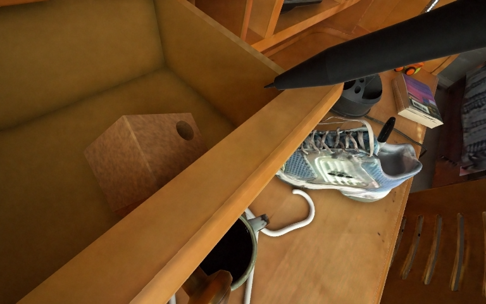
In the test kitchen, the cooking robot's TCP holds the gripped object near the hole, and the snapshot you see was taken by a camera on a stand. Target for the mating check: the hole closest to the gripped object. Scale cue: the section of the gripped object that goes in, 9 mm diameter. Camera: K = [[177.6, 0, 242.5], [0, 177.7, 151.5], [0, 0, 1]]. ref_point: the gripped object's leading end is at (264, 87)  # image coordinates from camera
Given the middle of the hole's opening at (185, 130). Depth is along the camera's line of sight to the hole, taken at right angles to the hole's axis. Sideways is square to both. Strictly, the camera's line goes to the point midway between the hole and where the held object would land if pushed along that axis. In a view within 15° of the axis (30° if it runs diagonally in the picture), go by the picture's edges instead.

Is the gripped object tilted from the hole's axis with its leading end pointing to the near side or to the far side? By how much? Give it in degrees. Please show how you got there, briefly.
If it were straight, the gripped object would be seen about 78° from end-on
It's seen about 58° from end-on
Its tail end leans 78 - 58 = 20° to the near side, so its leading end points to the far side
So: far side, 20°
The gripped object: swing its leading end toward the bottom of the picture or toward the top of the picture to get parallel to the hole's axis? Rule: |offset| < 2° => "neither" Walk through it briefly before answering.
Leading end at (264, 87)
30 mm back along its center line: (379, 49)
If it were straight, that would be at (368, 24)
The difference has a component of 24.8 px toward the bottom of the picture
At about 4.48 px/mm, that's 24.8 / 4.48 = 5.5 mm
Its tail end leans asin(5.5 / 30) = 11° that way, so its leading end points toward the top of the picture
So: down
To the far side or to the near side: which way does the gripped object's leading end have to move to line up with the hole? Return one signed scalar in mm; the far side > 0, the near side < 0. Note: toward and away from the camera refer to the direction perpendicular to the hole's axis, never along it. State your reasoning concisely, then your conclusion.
Leading end at (264, 87), hole at (185, 130)
Gap along the axis ≈ 39.8 mm
Pushed straight in, it lands at (183, 136)
Its miss has a component of 4.9 px to the near side
Scale that way ≈ 1.53 px/mm
Offset = 4.9 / 1.53 = 3.2 mm
So: 3.2
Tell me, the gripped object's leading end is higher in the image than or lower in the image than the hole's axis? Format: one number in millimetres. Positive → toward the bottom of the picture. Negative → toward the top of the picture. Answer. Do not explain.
1.6
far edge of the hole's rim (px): (191, 127)
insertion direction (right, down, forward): [-0.81, 0.36, 0.46]
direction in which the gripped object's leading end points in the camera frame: [-0.75, 0.03, 0.66]
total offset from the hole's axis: 3.6 mm
